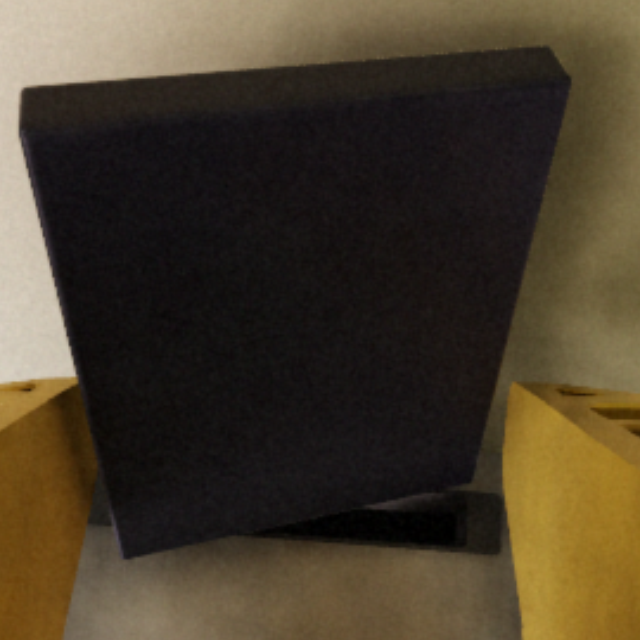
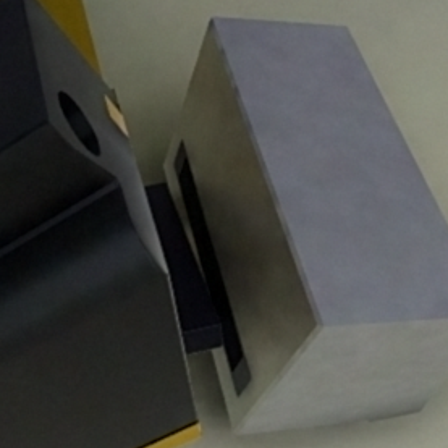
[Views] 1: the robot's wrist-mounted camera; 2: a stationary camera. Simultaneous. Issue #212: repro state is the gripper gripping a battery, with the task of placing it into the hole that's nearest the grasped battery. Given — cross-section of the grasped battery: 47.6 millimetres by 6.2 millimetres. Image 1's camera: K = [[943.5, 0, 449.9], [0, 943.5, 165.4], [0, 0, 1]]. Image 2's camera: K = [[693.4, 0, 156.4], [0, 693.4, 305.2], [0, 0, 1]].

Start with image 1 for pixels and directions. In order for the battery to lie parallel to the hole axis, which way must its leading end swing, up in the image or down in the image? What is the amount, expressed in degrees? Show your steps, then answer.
Leading end at [302, 501]
50 mm back along its center line: [309, 248]
If it were straight, that would be at [304, 368]
The difference has a component of 128.0 px up in the image
At about 9.51 px/mm, that's 128.0 / 9.51 = 13.5 mm
Its tail end leans asin(13.5 / 50) = 16° that way, so its leading end points down in the image
So: up, 16°
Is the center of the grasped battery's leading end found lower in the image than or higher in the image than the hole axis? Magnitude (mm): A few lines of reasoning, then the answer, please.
Leading end at [302, 501], hole at [294, 508]
Gap along the axis ≈ 2.9 mm
Pushed straight in, it lands at [302, 506]
Its miss has a component of 2.2 px up in the image
Scale that way ≈ 7.49 px/mm
Offset = 2.2 / 7.49 = 0.3 mm
So: higher, 0.3 mm
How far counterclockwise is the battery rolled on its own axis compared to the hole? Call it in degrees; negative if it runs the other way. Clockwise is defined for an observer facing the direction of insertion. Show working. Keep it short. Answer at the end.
Across its leading end, its midline runs from [119, 540] to [467, 465]
Matched to the hole, that would run from [125, 488] to [475, 513]
So it's rolled about 18° counterclockwise
So: 18
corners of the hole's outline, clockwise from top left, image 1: [123, 468], [468, 496], [466, 547], [110, 520]
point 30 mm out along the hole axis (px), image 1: [294, 444]
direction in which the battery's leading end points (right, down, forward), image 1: [-0.12, 0.75, 0.66]
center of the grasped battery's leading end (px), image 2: [192, 255]
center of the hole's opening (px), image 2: [207, 257]
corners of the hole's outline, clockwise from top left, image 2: [186, 155], [243, 356], [232, 373], [178, 178]
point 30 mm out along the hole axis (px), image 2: [57, 262]
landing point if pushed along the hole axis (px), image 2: [206, 254]
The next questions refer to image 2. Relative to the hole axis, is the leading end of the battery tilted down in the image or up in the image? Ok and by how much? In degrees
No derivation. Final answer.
up, 10°
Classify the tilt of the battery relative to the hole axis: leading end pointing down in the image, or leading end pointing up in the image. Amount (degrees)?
up, 10°
